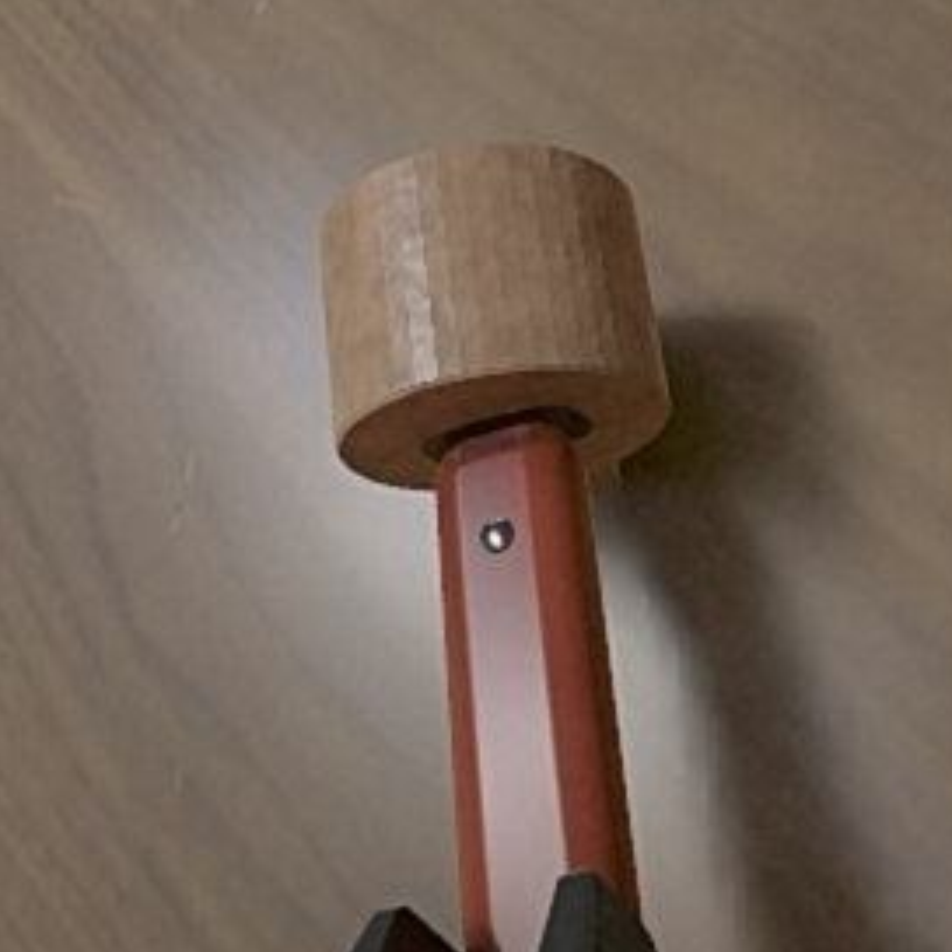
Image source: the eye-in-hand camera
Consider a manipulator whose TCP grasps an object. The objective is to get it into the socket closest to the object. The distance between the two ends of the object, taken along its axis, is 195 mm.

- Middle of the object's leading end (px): (507, 439)
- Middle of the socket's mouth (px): (506, 437)
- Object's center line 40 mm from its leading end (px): (541, 787)
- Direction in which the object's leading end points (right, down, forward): [-0.12, -0.88, 0.46]
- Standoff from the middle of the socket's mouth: 1 mm
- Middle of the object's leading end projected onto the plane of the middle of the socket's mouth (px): (506, 430)
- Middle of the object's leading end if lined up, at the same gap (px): (507, 446)

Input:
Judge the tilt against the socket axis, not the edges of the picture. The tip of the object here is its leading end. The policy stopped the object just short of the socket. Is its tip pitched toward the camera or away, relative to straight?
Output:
Its tip is pitched away from the camera.

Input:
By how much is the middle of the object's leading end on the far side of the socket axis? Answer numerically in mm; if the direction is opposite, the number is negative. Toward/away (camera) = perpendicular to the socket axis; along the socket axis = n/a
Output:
-2

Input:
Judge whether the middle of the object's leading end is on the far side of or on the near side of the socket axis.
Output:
Near side

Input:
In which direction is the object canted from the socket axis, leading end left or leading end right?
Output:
Right
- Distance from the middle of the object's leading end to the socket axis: 2 mm
